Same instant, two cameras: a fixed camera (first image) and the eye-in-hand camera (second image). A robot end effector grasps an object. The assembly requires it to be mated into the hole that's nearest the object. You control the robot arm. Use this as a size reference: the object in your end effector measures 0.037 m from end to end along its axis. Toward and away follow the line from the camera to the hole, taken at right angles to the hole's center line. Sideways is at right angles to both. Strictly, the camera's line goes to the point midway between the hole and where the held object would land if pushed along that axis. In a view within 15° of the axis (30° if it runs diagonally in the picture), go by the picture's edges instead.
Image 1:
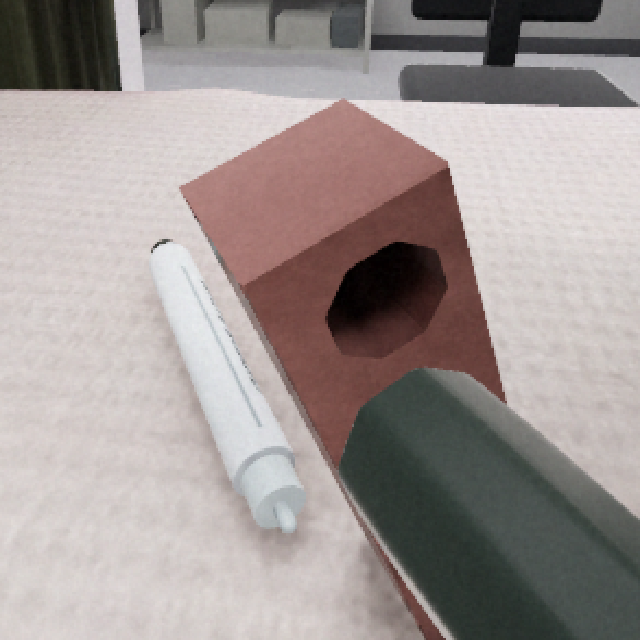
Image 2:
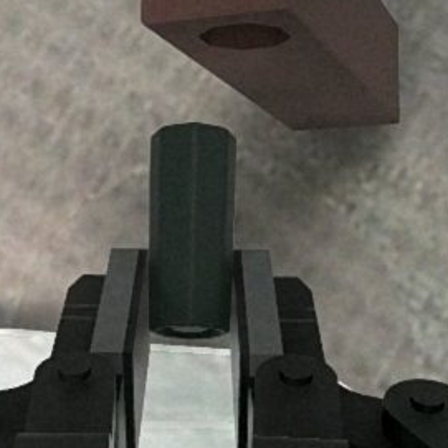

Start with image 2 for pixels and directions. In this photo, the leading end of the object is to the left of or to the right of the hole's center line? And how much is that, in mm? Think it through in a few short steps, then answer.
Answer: Leading end at (193,137), hole at (244,37)
Gap along the axis ≈ 19.3 mm
Pushed straight in, it lands at (194,36)
Its miss has a component of 49.8 px left
Scale that way ≈ 5.34 px/mm
Offset = 49.8 / 5.34 = 9.3 mm
=> left, 9.3 mm
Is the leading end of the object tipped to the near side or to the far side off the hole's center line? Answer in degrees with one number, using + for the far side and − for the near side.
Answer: +9
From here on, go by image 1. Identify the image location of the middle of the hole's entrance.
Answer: (388,302)
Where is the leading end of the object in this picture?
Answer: (414,442)
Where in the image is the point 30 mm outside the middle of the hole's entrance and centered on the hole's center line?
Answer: (583,506)
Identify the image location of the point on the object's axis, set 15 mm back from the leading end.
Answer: (536,576)
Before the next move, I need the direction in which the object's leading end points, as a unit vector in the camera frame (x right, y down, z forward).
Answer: [-0.37, -0.23, 0.90]
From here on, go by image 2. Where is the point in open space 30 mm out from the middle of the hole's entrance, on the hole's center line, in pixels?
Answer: (243,195)
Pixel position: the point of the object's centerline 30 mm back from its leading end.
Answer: (190,295)
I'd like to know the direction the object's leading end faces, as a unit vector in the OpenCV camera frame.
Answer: [0.03, -0.95, 0.30]
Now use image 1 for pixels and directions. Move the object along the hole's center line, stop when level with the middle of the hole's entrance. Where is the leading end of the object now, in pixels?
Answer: (320,319)
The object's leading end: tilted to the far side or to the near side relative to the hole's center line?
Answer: far side
